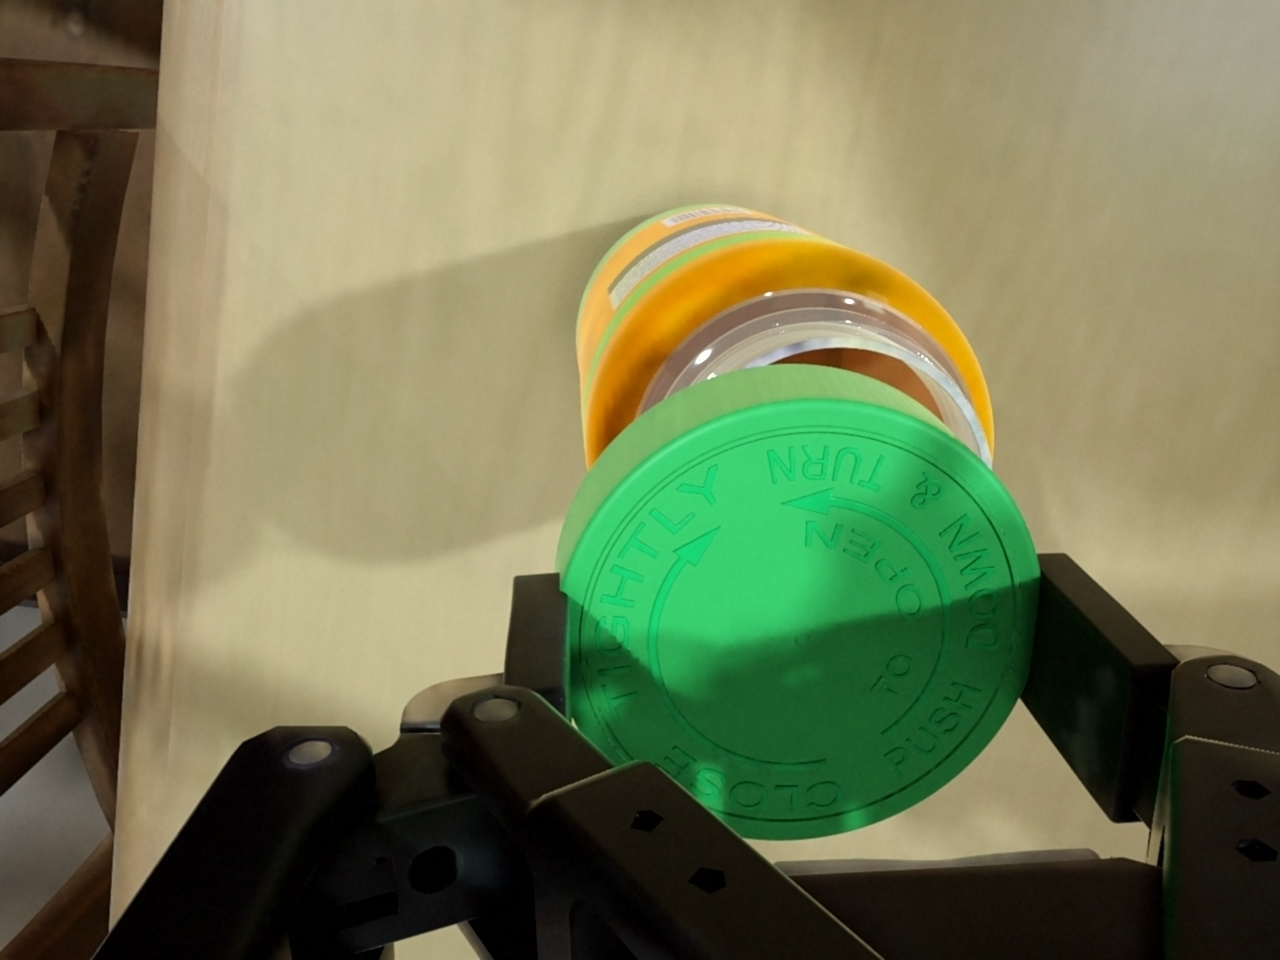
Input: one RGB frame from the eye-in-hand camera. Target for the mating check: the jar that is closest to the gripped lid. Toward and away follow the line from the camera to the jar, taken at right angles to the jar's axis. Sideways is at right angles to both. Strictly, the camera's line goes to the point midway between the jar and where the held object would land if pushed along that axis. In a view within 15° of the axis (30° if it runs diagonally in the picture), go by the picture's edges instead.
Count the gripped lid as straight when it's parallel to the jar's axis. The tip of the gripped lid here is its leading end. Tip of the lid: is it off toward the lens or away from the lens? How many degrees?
Toward the lens, 2°
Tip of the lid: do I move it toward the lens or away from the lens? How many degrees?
Away from the lens, 2°
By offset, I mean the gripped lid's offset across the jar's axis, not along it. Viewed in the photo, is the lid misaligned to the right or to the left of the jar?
Left
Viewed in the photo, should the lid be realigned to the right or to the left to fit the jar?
Right
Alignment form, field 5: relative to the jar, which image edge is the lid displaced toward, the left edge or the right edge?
Left edge
